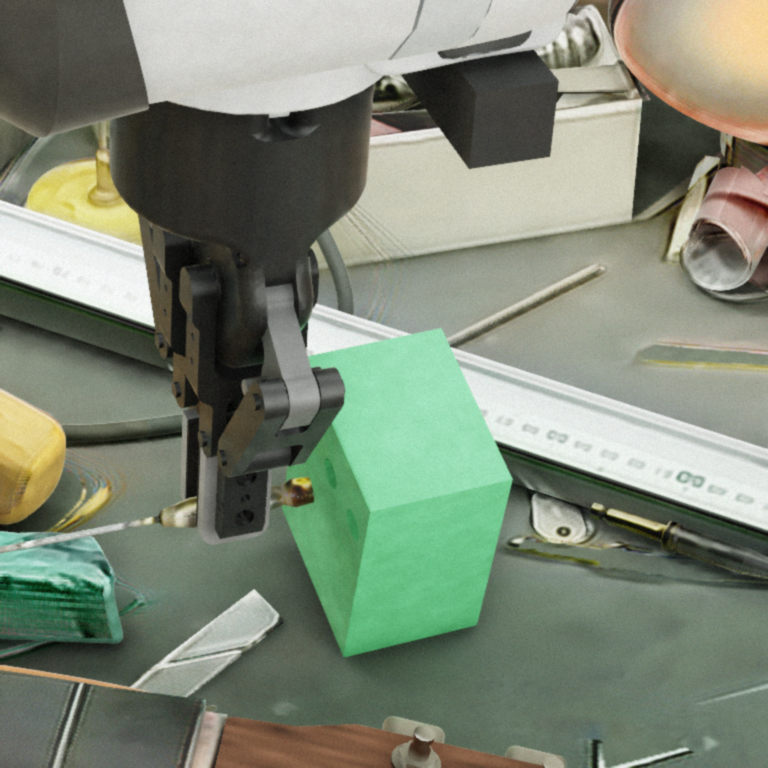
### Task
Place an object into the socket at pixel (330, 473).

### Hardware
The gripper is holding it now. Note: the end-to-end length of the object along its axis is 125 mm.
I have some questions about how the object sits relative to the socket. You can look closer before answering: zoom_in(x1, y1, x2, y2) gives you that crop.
zoom_in(260, 430, 360, 530)
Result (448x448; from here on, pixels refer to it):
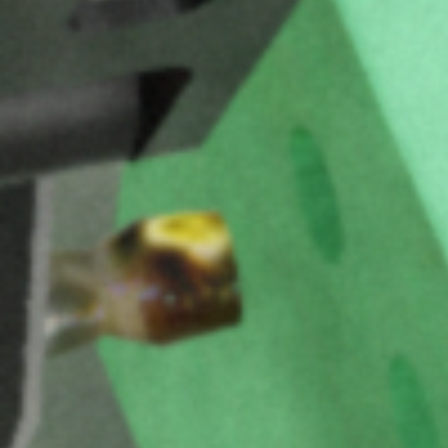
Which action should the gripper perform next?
Move the object 3.6 mm up in the image and 7.2 mm closer to the camera. Then slide it straight in.
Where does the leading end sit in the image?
(236, 265)
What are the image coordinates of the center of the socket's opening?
(316, 195)
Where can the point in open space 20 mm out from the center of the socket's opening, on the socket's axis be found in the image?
(50, 254)
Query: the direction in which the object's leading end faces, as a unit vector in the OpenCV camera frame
[0.93, -0.17, 0.32]
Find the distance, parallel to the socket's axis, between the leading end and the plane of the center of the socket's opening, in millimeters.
4.9 mm
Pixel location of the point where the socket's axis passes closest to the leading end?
(252, 209)
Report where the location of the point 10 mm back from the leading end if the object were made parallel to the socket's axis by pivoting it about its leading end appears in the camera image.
(103, 295)
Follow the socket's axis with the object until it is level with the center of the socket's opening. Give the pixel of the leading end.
(300, 251)
